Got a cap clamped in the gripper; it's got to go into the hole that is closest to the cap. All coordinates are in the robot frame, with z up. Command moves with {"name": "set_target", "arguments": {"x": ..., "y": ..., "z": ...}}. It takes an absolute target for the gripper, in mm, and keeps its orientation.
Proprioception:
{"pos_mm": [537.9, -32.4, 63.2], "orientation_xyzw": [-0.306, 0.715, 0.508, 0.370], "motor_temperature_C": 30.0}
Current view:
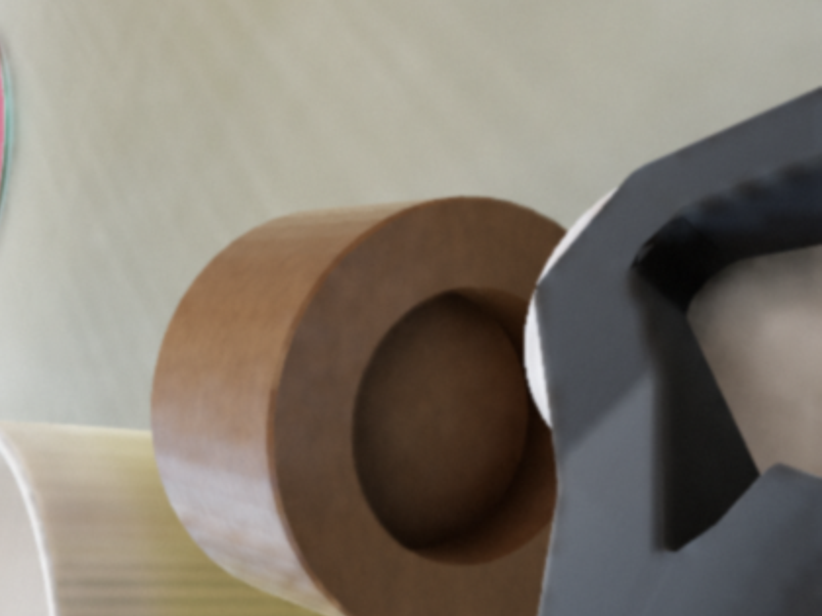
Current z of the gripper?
63.2 mm
